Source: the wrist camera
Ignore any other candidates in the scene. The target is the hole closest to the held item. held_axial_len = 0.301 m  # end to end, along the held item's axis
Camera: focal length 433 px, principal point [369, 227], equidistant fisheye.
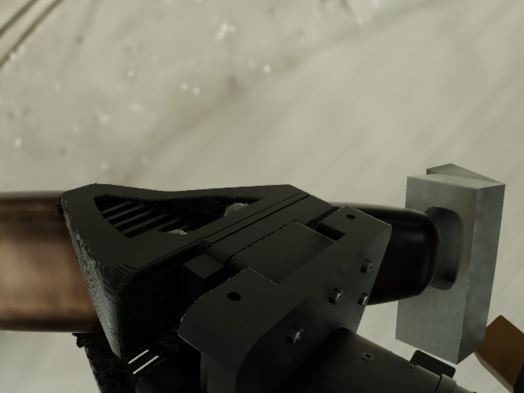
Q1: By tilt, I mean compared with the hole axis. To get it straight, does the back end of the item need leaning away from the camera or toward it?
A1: Toward the camera

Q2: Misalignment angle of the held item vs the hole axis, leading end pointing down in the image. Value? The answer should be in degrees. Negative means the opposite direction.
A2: 13.2

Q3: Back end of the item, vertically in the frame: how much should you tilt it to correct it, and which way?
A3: 13.2°, down

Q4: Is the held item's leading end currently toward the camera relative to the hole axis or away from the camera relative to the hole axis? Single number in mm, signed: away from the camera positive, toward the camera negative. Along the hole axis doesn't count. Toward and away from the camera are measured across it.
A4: -2.1

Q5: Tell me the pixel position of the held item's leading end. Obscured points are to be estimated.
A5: [430, 253]

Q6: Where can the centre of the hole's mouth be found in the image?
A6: [438, 249]

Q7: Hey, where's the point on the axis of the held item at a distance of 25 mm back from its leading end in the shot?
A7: [385, 255]

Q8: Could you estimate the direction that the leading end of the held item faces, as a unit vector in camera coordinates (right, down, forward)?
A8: [0.88, 0.00, 0.47]

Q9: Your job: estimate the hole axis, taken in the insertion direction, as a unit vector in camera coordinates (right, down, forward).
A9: [0.66, -0.15, 0.73]

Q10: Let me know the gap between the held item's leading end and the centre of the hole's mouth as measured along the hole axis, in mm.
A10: 10.5

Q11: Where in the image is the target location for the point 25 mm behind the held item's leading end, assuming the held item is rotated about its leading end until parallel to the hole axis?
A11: [398, 264]

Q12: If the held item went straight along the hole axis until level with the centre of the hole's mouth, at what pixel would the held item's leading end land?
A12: [442, 249]

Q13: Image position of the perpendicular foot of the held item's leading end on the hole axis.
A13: [427, 253]
